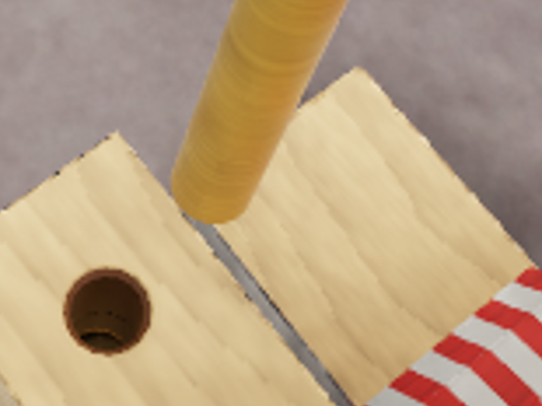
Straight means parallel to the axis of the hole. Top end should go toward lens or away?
toward
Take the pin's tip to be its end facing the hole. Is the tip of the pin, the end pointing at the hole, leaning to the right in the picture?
No
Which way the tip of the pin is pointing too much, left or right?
It points too much to the left.
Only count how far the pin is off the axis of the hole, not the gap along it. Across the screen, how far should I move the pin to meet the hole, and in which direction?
5 mm to the left
